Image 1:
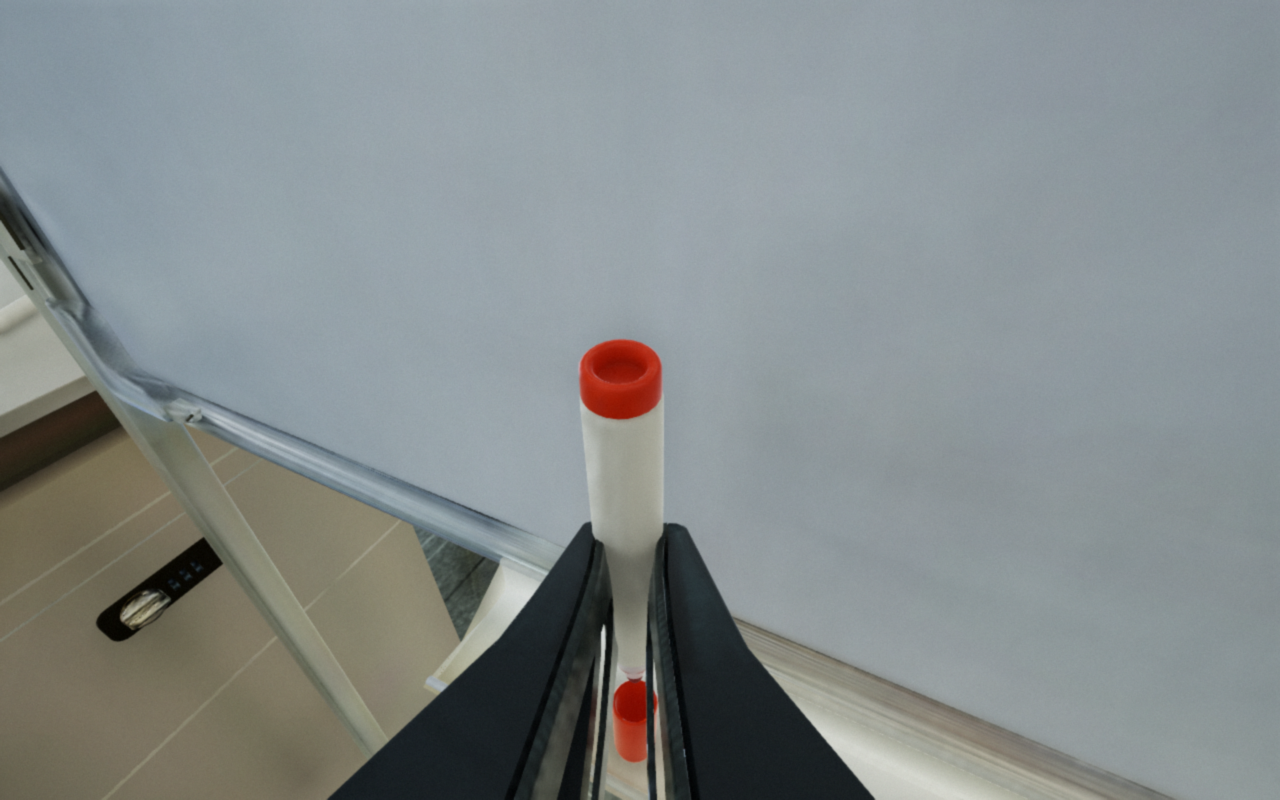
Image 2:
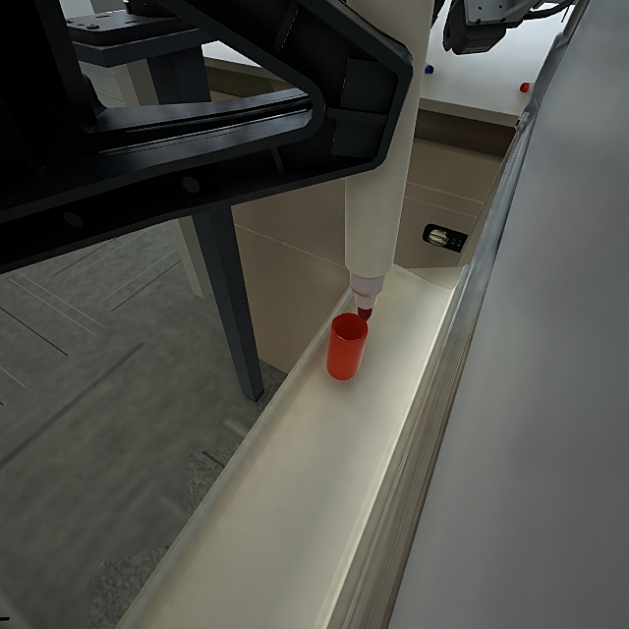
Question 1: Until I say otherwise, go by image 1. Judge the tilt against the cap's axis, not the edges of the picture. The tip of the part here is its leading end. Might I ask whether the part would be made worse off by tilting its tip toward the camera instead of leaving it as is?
No
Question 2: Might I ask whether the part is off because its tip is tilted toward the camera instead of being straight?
No
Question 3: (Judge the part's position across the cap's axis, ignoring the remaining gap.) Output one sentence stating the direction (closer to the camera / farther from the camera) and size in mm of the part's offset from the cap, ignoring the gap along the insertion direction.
The part is 3.6 mm farther from the camera.
